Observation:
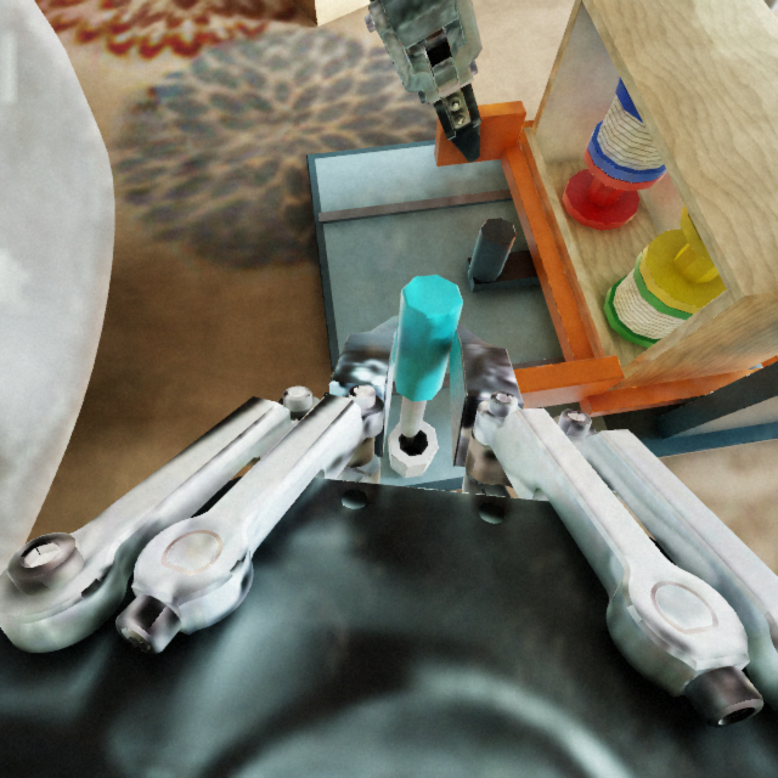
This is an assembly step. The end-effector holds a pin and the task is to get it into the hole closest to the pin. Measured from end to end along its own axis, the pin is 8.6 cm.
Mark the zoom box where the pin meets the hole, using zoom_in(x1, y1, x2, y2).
zoom_in(340, 370, 470, 500)
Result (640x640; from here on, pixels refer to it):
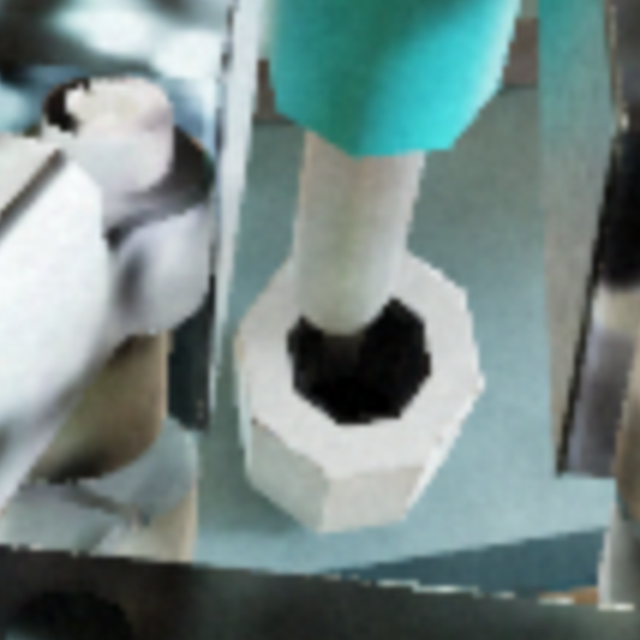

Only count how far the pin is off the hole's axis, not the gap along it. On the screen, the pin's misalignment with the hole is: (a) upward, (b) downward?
(a) upward

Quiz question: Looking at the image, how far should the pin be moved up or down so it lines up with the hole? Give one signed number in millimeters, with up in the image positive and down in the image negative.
-3 mm

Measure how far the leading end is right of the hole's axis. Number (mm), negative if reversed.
-2

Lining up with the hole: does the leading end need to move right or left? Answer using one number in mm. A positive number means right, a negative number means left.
+2

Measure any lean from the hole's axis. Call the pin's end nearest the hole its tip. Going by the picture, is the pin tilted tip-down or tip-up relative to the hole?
tip-down

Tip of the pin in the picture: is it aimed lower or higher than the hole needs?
lower

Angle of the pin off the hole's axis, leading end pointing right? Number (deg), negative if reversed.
-2

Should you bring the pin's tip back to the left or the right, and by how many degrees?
The right, 2°

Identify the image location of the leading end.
(336, 311)

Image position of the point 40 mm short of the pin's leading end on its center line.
(378, 68)

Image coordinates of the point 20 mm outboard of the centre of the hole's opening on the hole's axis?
(371, 301)

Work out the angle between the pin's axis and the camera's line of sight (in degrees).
28°

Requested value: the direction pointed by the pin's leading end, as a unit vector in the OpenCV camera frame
[-0.04, 0.55, 0.83]

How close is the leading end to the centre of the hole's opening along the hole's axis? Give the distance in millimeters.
Hard to tell from nearly end-on: probably 0 to 20 mm. A look from the side would help.

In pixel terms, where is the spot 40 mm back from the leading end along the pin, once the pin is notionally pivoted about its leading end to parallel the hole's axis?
(359, 179)

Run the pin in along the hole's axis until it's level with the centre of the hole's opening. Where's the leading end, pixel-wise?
(335, 321)
